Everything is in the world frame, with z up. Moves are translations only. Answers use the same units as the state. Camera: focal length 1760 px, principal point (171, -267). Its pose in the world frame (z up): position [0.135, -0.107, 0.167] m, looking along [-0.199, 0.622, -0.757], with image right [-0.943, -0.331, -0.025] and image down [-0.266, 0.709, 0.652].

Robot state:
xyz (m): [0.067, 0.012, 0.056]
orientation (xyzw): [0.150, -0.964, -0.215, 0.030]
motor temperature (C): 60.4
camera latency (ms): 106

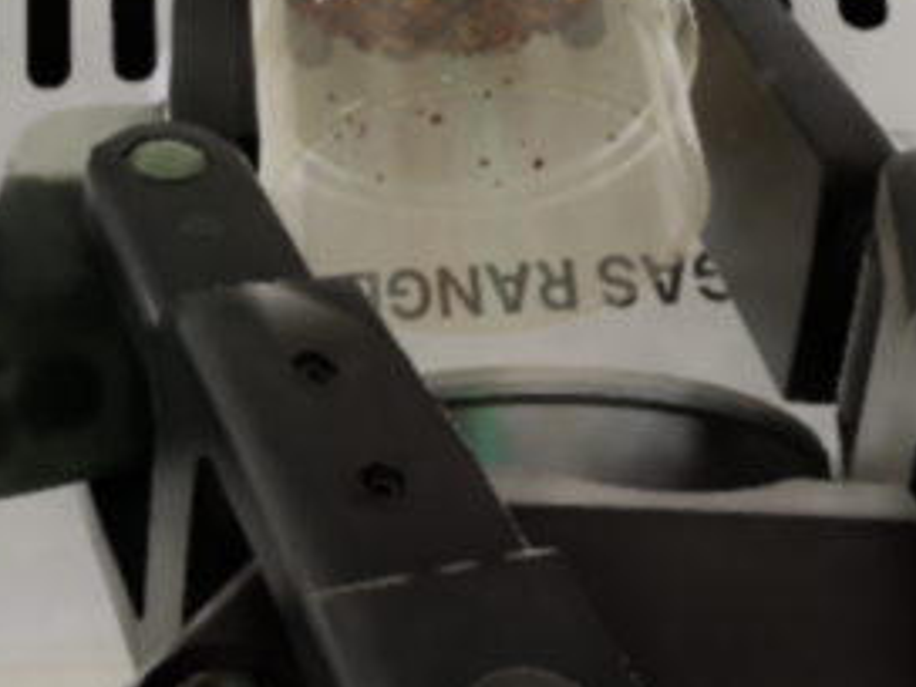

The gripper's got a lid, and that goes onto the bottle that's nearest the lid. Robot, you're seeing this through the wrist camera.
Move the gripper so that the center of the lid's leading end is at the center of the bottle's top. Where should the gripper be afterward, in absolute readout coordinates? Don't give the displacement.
[0.067, 0.012, 0.033]
